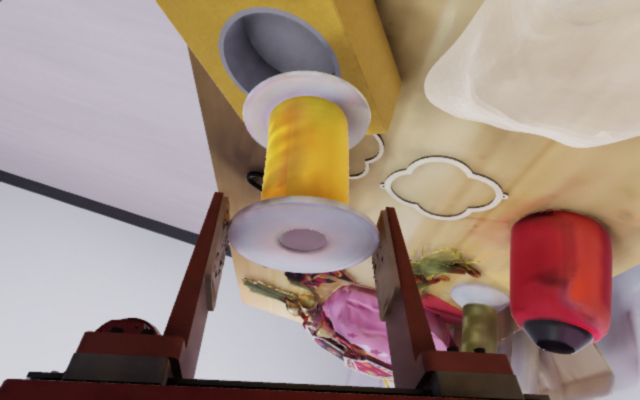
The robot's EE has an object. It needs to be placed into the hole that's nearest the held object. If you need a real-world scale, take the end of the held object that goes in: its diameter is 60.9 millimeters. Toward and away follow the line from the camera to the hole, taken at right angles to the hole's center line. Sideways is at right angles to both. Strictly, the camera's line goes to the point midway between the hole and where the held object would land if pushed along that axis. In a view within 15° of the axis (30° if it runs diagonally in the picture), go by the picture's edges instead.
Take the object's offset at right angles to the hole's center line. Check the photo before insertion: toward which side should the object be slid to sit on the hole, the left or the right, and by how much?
The left, 24.5 mm
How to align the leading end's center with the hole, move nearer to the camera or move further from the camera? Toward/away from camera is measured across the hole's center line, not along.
Further
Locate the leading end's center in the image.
[306, 118]
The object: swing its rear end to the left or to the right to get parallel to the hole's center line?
Left
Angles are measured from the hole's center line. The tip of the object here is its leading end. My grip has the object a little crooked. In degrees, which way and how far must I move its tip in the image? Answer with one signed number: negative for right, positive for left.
-15°
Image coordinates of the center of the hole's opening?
[278, 67]
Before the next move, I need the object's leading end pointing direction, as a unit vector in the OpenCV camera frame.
[0.03, -0.85, 0.52]
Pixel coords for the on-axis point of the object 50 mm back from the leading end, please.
[301, 208]
